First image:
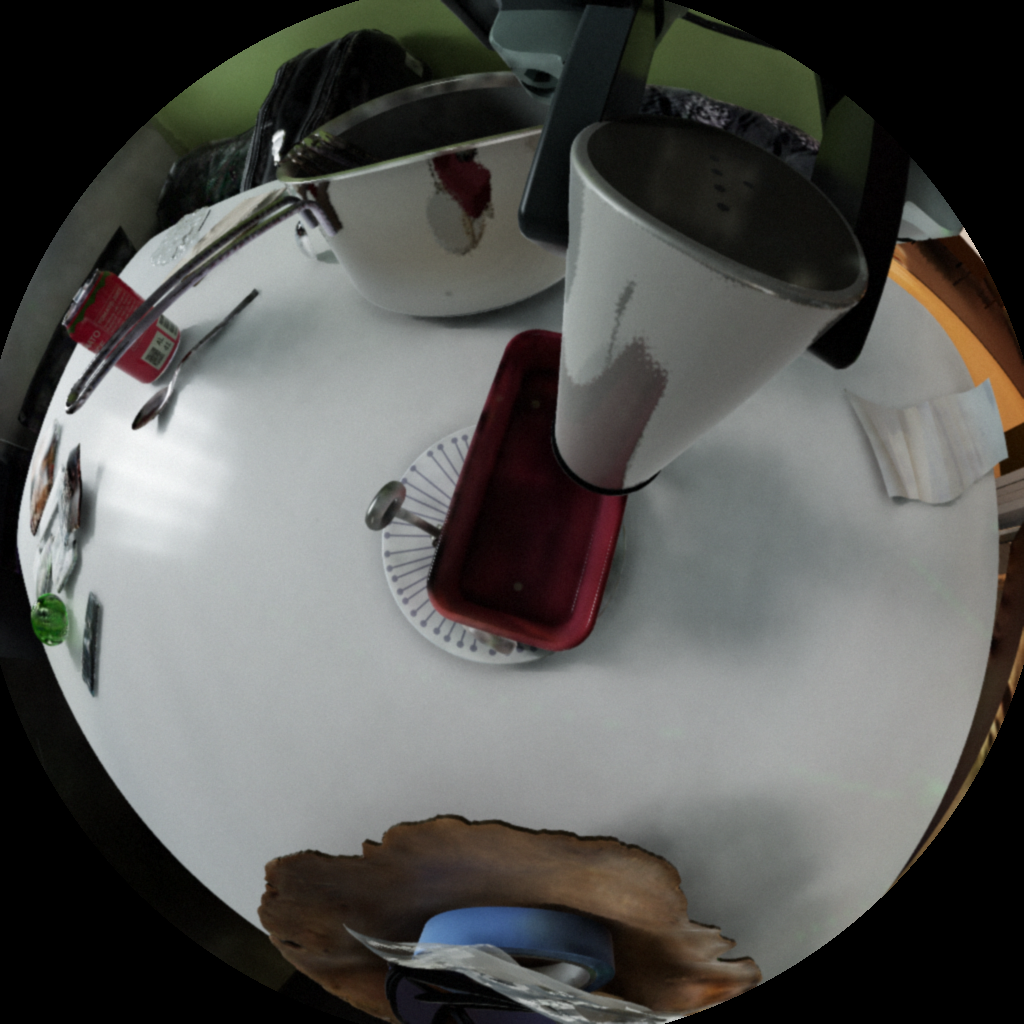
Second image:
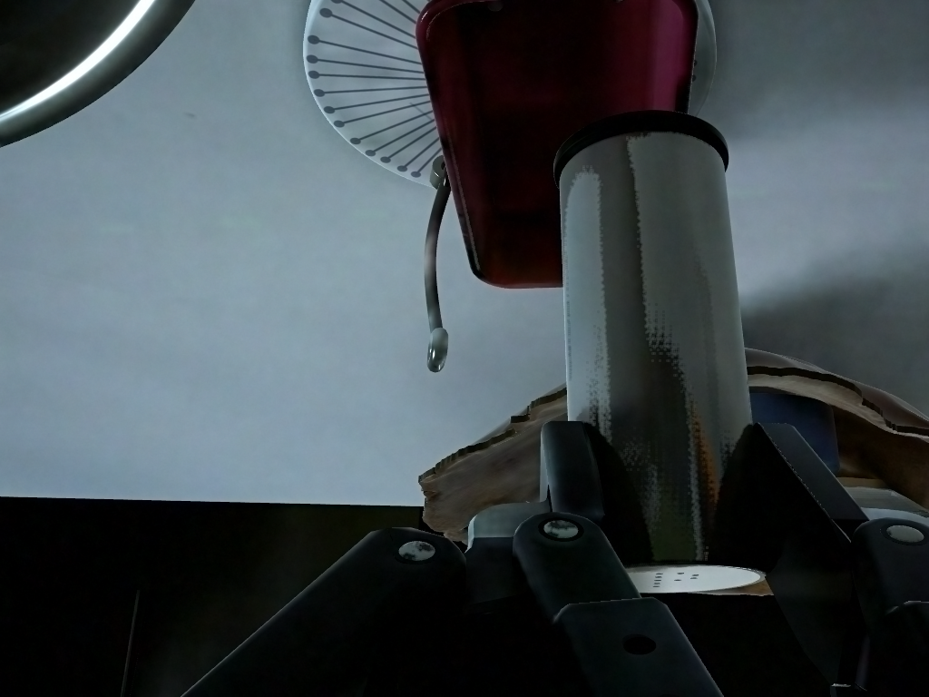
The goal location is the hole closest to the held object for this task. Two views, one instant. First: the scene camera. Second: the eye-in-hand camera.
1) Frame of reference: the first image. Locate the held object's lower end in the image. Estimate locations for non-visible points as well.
(610, 437)
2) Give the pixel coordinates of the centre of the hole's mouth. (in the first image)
(548, 468)
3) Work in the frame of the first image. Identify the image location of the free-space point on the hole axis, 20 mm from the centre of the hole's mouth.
(547, 442)
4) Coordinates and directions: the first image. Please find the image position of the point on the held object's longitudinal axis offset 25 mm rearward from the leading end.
(629, 402)
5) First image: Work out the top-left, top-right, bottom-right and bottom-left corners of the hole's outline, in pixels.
(519, 329), (646, 358), (579, 650), (427, 603)
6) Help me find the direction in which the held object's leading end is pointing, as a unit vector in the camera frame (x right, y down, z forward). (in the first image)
[0.08, 0.12, 0.99]
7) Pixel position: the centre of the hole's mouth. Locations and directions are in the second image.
(563, 169)
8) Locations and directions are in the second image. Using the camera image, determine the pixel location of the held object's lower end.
(639, 159)
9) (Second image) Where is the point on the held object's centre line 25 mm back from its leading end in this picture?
(647, 273)
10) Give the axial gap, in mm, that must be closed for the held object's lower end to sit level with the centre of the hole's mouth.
7 mm
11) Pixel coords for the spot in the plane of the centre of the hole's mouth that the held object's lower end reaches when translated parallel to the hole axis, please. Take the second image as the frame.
(638, 132)
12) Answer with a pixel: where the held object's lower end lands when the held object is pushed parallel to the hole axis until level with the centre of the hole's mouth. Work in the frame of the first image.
(606, 446)
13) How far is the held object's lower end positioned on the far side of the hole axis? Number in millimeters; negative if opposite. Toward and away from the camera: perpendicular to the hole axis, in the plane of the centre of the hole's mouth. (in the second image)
-11
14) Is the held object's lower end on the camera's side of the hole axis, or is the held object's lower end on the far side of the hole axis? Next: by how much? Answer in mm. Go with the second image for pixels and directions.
11 mm to the camera's side
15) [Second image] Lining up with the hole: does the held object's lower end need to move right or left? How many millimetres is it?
15 mm left
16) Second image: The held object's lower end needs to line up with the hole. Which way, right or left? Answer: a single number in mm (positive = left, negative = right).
15
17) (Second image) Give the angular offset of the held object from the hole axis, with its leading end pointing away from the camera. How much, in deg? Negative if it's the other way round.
-4.3
